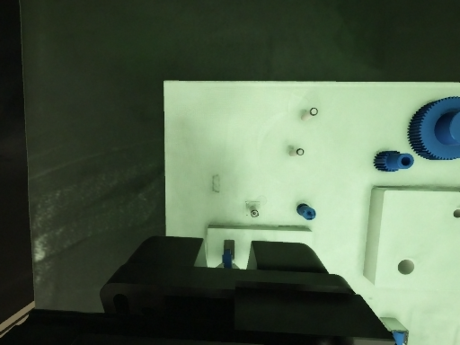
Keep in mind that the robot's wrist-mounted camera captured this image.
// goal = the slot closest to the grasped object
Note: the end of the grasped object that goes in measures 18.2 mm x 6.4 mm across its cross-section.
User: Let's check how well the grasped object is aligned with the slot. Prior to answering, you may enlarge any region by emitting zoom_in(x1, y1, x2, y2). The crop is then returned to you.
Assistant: zoom_in(180, 200, 280, 300)
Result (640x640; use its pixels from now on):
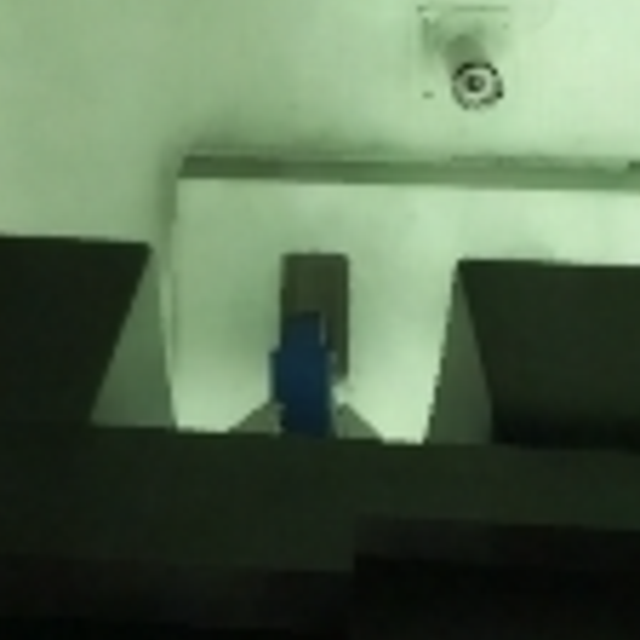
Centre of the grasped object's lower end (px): [310, 363]
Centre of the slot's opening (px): [314, 318]
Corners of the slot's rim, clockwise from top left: [294, 264], [336, 266], [334, 372], [292, 370]
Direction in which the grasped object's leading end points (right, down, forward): [0.02, -0.09, 1.00]
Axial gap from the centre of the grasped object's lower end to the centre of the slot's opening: 4 mm
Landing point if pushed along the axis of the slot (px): [310, 348]
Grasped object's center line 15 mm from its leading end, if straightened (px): [306, 429]
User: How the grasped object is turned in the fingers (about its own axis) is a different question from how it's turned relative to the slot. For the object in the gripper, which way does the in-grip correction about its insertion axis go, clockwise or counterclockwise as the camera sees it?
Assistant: clockwise
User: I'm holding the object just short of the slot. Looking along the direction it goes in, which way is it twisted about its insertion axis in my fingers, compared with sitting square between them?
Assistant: Counterclockwise
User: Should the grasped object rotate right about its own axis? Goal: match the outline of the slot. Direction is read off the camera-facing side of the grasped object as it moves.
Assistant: Yes
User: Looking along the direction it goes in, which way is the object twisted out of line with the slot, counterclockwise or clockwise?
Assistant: It's twisted 8.0° counterclockwise out of line.
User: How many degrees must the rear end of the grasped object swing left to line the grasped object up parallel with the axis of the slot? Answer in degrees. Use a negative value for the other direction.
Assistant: 0.5
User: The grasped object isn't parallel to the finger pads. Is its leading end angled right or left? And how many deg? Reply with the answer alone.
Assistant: Left, 0.2 degrees
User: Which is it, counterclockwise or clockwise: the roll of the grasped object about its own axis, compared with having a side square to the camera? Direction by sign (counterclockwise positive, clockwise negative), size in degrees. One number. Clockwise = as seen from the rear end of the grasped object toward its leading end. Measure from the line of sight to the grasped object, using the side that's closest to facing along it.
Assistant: 9.4
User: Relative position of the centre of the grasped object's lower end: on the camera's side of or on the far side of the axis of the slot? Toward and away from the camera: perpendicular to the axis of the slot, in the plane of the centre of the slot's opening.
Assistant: Far side
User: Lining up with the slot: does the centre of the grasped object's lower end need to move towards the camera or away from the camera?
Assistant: Towards
